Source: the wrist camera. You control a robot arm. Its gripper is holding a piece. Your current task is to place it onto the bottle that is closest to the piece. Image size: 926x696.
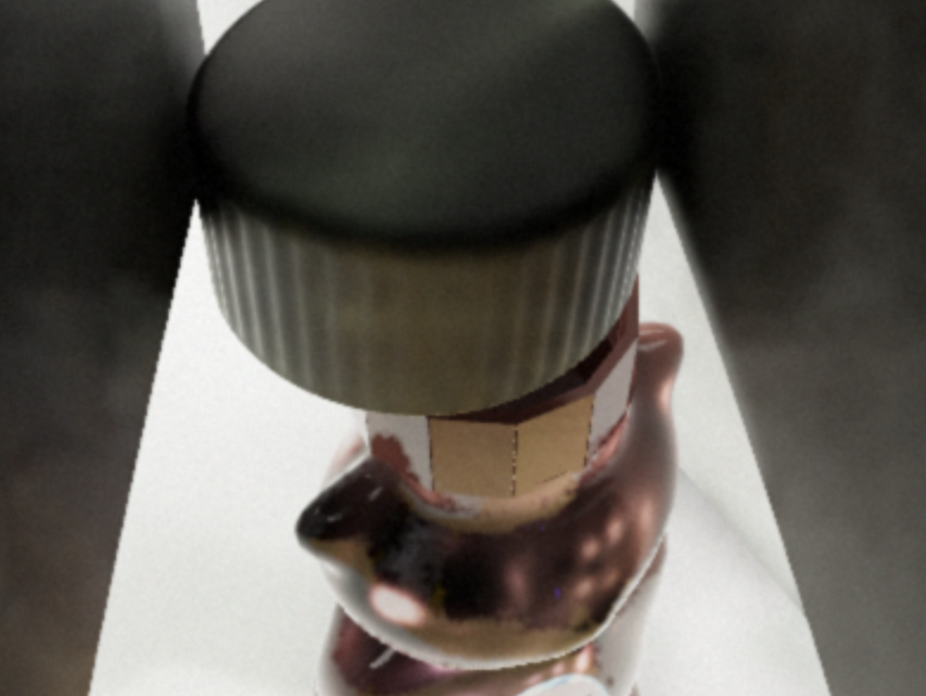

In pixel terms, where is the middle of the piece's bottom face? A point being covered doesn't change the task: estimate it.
[425, 236]

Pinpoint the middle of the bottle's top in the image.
[487, 295]

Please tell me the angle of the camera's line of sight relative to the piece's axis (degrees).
40.2 degrees

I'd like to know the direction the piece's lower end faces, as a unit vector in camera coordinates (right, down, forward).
[0.03, 0.76, 0.65]

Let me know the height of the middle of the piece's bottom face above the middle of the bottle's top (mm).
22.4 mm

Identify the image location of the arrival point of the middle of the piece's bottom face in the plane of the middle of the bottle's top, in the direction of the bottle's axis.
[432, 379]

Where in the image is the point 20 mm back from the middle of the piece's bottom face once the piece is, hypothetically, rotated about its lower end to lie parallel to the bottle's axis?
[415, 63]

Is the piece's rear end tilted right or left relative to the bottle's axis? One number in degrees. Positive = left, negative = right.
-1.2

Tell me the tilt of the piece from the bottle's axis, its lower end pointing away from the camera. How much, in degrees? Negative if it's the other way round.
1.4

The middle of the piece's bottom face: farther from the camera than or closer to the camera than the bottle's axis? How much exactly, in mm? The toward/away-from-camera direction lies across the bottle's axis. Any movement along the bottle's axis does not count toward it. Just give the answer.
closer, 11.0 mm
